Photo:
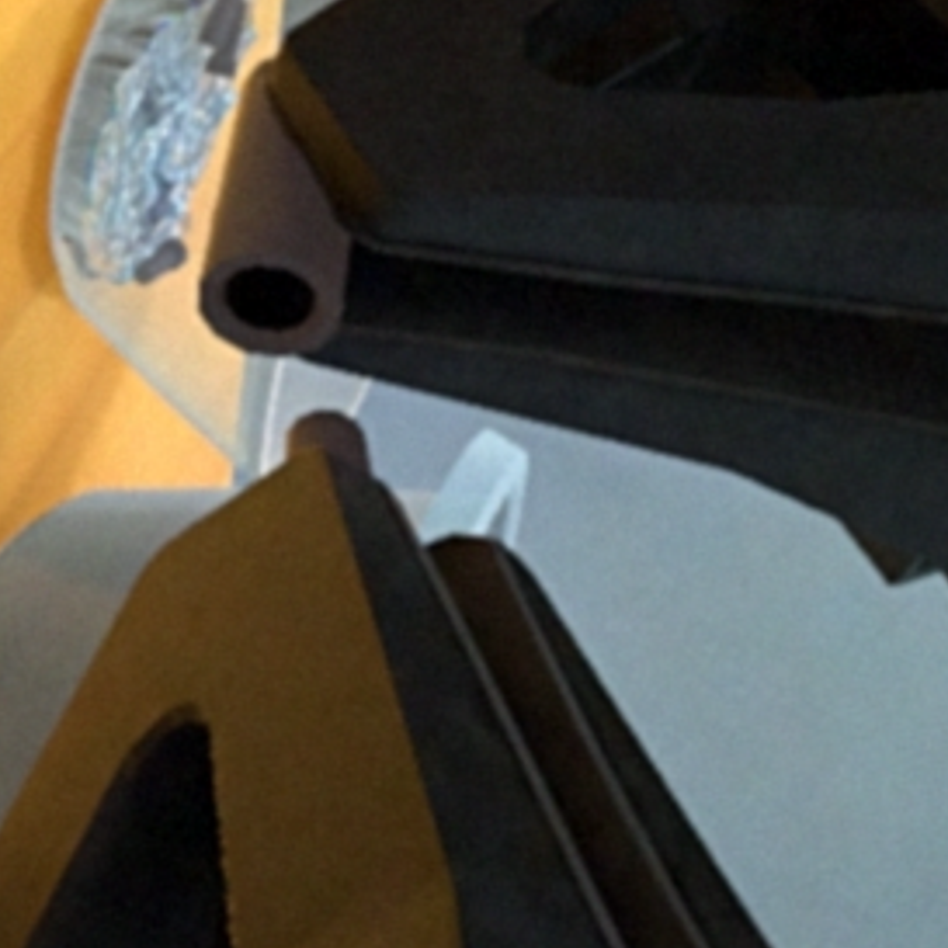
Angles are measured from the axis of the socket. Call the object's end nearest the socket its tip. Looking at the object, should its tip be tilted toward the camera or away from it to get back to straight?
toward
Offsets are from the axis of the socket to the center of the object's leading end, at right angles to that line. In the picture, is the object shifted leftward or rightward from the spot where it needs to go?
It's shifted rightward.
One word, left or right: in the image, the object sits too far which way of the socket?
right
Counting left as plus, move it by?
4.5 mm
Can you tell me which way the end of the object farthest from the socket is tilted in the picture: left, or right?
Right
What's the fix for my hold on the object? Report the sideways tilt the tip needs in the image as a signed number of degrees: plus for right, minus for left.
7°
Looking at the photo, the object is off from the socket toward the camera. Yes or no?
No
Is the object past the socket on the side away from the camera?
Yes
